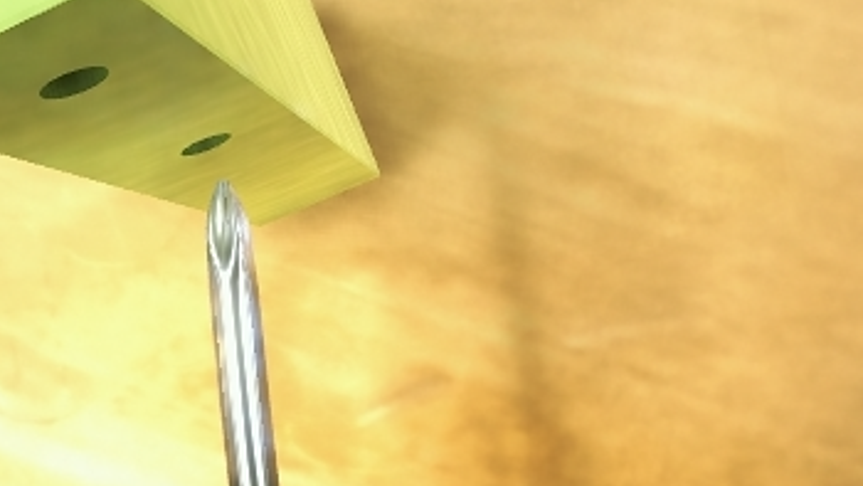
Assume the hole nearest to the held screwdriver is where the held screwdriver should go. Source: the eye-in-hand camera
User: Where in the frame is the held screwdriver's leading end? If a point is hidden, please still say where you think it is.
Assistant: [223, 181]
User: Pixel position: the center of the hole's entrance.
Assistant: [206, 144]
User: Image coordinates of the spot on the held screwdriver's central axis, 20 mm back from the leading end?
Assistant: [239, 342]
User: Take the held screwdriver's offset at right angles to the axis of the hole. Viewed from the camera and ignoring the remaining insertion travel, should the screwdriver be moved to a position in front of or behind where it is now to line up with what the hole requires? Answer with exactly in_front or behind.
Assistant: behind
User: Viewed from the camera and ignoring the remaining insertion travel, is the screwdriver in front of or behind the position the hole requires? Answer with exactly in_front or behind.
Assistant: in_front
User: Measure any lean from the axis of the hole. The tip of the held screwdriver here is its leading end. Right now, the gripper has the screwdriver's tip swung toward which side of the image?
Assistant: Right
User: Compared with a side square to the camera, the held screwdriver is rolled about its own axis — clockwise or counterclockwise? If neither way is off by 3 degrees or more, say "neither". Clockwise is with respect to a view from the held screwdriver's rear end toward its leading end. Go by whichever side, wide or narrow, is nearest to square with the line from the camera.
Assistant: counterclockwise
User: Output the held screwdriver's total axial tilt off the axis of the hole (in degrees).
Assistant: 15
